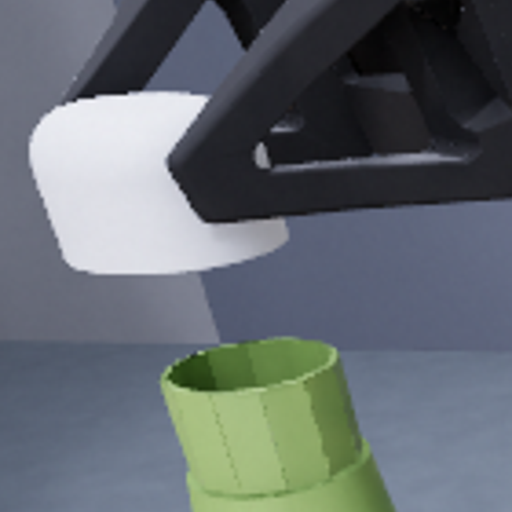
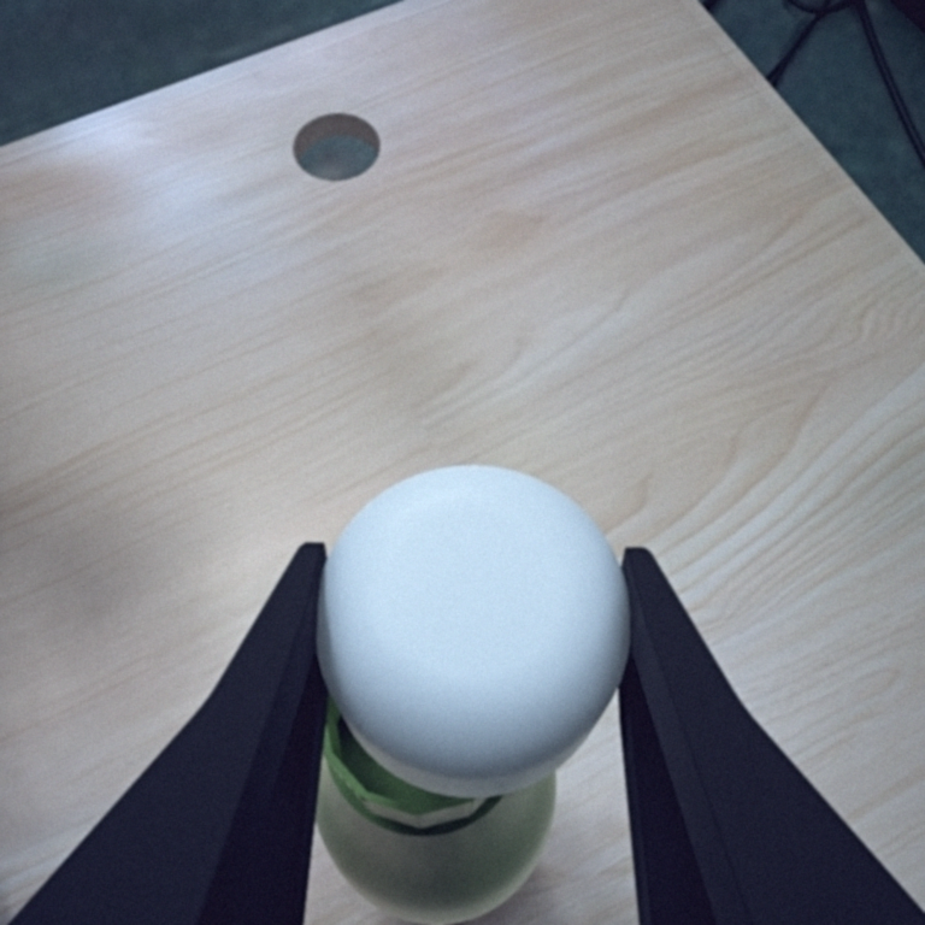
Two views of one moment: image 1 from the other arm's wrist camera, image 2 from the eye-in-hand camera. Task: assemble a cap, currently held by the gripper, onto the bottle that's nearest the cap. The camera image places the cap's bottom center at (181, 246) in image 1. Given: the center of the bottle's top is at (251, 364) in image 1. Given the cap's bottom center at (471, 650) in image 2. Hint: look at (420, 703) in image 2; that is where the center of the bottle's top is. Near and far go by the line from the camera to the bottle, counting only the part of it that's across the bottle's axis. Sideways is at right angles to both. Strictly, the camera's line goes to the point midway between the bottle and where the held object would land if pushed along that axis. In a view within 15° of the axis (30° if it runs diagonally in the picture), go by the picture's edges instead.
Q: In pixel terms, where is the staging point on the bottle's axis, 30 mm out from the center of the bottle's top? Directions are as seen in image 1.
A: (212, 235)
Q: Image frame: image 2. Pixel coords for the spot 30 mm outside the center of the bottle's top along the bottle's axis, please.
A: (415, 663)
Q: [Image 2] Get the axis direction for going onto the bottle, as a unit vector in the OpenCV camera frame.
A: [-0.01, 0.42, 0.91]
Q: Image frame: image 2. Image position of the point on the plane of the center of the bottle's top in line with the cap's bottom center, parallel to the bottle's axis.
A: (467, 688)
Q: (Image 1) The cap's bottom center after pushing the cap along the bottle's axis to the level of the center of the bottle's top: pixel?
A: (217, 362)
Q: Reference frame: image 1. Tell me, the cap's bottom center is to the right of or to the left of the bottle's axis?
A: Left
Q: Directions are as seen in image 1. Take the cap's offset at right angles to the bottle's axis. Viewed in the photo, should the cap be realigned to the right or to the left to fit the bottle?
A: Right
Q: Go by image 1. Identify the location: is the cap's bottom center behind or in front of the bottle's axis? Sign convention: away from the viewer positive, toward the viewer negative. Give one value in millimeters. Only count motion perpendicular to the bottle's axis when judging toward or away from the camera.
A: 5.8
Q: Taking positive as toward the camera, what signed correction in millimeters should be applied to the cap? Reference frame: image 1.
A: +5.8 mm
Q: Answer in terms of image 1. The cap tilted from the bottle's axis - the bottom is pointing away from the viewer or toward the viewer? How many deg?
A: 0°
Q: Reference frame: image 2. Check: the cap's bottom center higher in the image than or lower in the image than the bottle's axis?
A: Higher
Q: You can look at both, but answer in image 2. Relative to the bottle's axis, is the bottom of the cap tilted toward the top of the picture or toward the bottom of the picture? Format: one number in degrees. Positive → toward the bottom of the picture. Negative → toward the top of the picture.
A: 0
